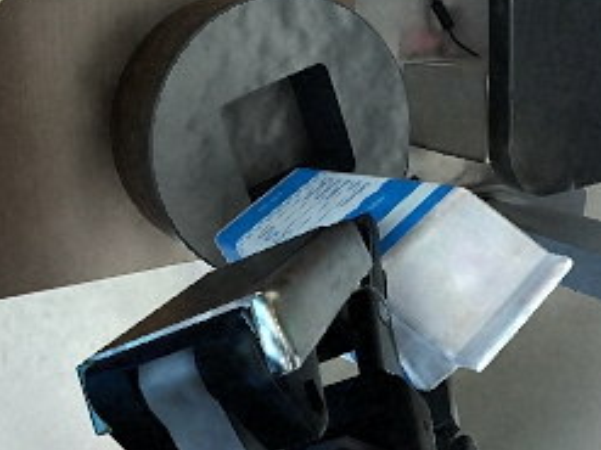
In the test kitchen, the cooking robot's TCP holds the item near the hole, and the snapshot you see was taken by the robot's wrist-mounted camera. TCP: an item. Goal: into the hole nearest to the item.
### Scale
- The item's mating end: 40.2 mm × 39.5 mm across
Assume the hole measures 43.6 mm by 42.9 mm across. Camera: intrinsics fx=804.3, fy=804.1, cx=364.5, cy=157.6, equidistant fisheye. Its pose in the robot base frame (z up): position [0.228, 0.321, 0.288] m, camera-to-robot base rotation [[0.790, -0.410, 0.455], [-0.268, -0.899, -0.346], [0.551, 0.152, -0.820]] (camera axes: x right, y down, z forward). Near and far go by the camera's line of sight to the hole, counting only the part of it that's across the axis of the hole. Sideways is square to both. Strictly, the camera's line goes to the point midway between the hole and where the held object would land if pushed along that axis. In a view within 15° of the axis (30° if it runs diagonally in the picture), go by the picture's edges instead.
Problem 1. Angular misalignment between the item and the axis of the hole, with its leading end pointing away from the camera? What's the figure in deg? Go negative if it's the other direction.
-1

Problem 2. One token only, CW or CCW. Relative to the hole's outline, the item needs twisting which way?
CW

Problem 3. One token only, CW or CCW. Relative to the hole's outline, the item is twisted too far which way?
CCW

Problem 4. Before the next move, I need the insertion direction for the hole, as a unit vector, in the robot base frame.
[0.00, 0.00, -1.00]

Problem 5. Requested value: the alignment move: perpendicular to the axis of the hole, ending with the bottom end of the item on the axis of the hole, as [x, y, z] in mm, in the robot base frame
[21.4, 26.7, 0.0]

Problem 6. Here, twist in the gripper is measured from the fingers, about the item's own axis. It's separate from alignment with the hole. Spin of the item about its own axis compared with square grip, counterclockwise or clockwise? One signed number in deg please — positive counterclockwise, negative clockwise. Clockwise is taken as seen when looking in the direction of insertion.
-2

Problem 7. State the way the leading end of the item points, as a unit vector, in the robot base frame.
[-0.09, -0.07, -0.99]

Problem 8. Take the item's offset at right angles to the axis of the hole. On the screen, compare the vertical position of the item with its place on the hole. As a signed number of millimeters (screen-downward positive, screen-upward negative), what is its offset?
+34.0 mm

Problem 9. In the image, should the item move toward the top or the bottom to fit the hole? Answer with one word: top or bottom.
top

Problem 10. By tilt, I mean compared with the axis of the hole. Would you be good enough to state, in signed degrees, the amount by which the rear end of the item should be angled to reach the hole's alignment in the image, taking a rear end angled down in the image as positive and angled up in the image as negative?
+6°

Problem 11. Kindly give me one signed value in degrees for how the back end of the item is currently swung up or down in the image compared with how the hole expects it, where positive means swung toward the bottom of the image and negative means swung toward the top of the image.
-6°

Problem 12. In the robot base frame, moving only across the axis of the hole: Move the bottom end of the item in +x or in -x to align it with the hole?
+x

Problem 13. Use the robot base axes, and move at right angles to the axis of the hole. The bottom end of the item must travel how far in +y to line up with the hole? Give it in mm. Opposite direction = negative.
+26.7

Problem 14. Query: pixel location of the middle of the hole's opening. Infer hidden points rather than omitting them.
(291, 140)

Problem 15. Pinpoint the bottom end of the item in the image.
(284, 246)

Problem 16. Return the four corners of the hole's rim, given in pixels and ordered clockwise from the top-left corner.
(216, 107), (325, 59), (358, 169), (257, 222)

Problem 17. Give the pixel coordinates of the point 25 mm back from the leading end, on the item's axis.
(326, 258)

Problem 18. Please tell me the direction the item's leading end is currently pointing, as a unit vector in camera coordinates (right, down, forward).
[-0.60, -0.05, 0.80]

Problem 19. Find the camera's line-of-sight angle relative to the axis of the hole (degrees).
29

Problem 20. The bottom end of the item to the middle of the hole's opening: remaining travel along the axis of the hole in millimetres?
15.4 mm

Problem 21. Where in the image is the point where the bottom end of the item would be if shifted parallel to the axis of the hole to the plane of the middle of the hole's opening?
(263, 235)

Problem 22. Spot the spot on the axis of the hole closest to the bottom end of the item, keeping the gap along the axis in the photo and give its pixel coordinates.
(313, 146)

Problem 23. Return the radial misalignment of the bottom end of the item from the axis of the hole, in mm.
34.2
